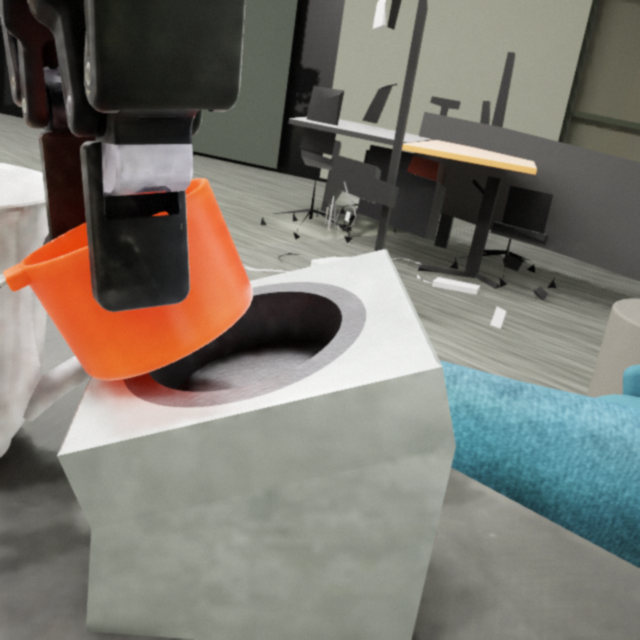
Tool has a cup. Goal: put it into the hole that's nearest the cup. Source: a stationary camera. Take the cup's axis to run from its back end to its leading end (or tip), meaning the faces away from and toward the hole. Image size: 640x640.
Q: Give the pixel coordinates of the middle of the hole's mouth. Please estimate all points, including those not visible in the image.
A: (244, 336)
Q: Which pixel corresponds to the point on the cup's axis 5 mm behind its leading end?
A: (165, 318)
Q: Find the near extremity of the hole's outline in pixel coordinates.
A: (263, 380)
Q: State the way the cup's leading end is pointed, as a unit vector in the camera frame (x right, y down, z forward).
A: [0.38, 0.86, 0.34]
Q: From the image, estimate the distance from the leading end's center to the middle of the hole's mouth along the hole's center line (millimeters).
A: 5
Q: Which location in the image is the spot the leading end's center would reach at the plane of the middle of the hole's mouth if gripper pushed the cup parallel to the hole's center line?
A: (179, 350)
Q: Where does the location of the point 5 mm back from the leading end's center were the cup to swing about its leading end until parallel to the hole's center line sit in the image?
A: (168, 318)
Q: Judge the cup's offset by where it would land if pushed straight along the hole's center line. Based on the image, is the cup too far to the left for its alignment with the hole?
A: Yes
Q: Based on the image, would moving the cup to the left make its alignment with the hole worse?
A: Yes
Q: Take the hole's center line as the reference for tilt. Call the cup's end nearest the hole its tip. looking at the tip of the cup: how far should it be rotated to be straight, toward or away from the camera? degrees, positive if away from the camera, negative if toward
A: +6°
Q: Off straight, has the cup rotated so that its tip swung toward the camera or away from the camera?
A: Toward the camera
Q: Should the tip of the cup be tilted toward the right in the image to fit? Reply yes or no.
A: no
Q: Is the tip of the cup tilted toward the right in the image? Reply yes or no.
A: yes
